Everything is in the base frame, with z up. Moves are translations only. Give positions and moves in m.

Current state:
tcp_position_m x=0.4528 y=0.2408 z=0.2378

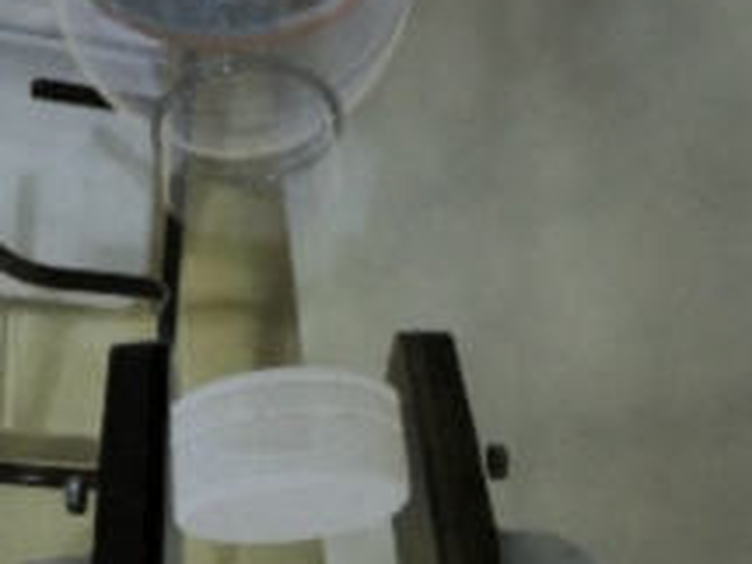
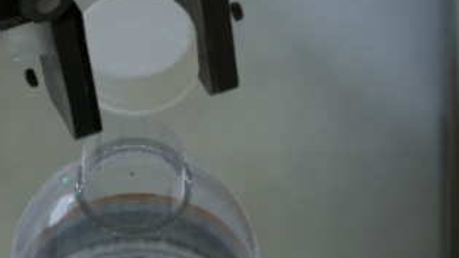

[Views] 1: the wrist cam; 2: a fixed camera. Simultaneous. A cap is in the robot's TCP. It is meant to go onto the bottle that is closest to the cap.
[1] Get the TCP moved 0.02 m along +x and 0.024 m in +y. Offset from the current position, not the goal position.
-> x=0.0200 y=0.0240 z=0.0000
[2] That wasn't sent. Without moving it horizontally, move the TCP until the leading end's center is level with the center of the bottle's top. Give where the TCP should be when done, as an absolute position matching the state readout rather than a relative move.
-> x=0.4528 y=0.2408 z=0.1944
